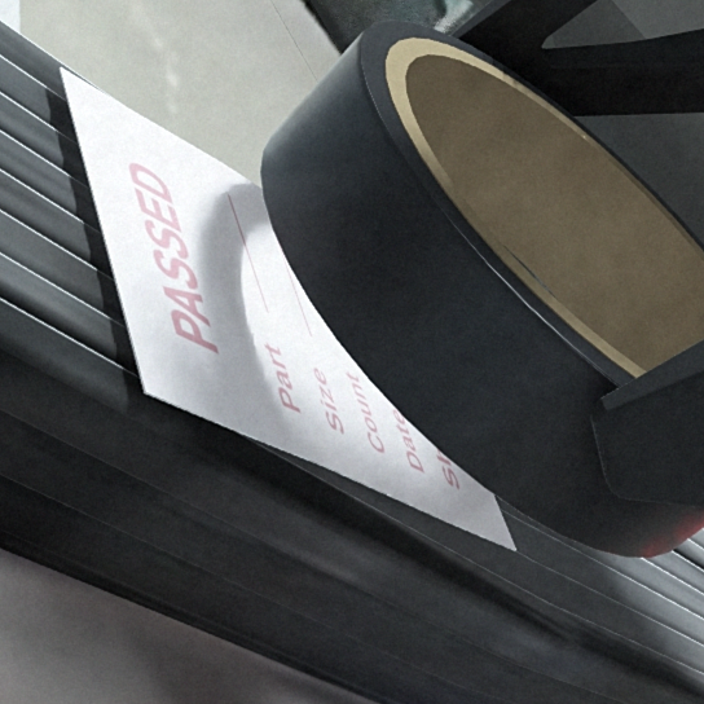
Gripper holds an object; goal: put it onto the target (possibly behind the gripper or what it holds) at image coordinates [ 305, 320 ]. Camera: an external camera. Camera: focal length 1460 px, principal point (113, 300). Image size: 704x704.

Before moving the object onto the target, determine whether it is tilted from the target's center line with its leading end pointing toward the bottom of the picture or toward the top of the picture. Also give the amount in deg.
down, 10.1°
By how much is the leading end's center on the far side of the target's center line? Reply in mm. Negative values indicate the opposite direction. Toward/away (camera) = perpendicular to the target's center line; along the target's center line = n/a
10.6
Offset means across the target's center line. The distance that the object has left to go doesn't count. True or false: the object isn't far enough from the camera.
False
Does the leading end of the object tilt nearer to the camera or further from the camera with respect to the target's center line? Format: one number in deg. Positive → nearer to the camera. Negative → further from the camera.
-4.4
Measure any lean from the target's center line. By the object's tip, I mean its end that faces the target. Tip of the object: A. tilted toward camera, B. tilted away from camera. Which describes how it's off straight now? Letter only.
B
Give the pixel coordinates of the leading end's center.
(478, 322)
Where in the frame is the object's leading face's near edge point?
(383, 400)
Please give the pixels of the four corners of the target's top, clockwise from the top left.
(63, 60), (409, 275), (520, 550), (147, 391)
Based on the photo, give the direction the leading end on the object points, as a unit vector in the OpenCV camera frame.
[-0.57, 0.65, 0.51]
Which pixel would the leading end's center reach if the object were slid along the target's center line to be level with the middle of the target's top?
(379, 384)
